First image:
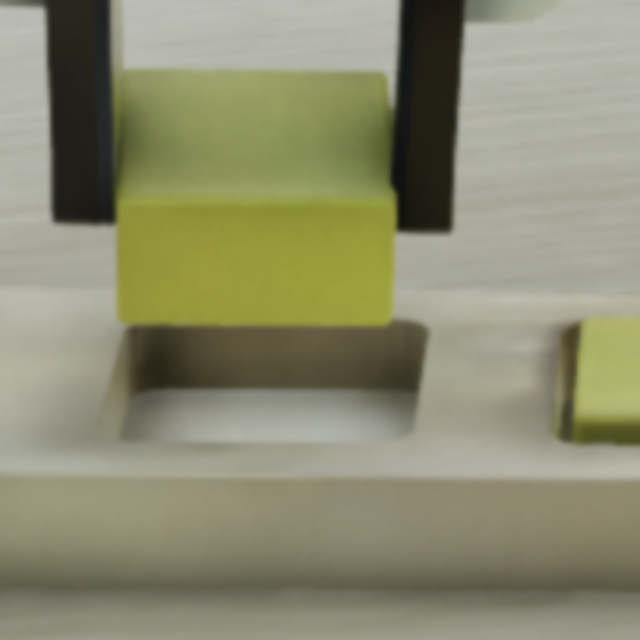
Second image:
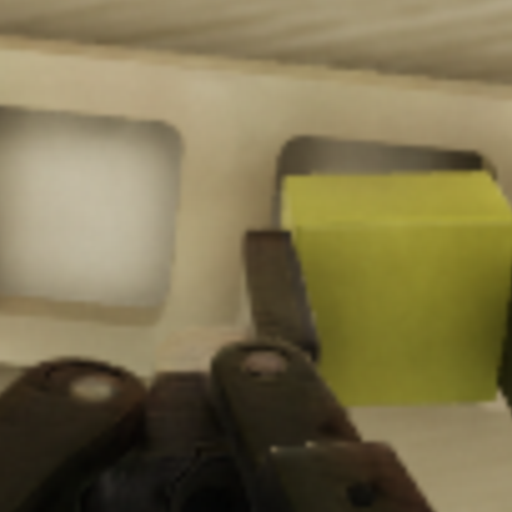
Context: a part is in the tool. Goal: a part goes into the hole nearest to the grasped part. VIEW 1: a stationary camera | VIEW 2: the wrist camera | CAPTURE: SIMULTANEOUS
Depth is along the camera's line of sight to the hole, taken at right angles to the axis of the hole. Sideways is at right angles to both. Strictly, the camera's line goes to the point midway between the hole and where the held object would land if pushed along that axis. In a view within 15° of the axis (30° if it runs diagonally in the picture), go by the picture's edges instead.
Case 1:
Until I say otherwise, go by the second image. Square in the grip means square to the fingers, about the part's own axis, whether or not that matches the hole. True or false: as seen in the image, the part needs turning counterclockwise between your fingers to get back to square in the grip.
False

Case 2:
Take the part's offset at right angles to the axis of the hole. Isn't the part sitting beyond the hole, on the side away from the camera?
No

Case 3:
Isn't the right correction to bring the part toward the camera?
No

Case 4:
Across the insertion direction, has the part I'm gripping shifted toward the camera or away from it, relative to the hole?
It has shifted toward the camera.

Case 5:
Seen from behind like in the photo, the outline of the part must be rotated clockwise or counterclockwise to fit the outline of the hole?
clockwise

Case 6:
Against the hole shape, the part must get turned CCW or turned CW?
CW

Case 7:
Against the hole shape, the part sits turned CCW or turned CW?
CCW

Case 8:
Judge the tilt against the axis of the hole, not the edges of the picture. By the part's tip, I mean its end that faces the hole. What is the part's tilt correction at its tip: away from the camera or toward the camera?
The tip needs 9° away from the camera.
